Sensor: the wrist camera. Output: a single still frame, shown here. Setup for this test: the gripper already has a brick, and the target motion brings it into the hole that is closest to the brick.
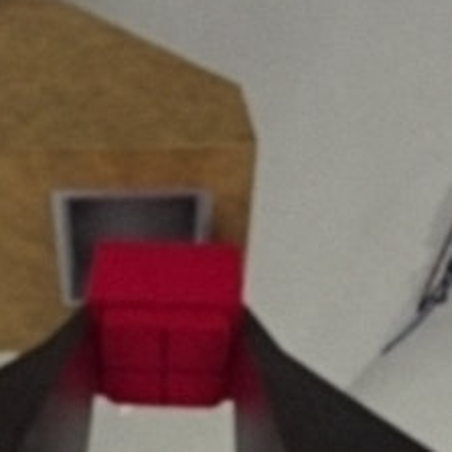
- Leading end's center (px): (169,295)
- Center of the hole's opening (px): (133,251)
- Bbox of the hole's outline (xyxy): [60, 194, 203, 300]
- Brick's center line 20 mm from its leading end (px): (164,357)
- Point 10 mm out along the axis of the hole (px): (134,279)
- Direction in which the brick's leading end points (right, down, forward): [0.06, -0.48, 0.88]
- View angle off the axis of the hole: 41°
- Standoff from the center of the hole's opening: 9.5 mm
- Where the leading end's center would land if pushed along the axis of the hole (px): (166,268)

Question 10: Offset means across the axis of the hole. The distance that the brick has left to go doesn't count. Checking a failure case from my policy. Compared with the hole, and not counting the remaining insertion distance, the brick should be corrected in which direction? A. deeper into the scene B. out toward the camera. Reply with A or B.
B

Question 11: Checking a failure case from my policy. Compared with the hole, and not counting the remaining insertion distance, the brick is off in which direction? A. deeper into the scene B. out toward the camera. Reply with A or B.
A

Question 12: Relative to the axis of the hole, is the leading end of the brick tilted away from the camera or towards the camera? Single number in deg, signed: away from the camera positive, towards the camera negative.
+2

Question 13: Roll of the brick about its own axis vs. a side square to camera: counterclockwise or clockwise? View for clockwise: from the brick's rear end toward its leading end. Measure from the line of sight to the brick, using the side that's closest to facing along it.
Counterclockwise

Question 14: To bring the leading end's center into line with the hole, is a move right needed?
No

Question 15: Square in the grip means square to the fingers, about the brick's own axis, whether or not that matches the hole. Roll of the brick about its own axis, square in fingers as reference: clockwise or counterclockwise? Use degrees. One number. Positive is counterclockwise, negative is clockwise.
0
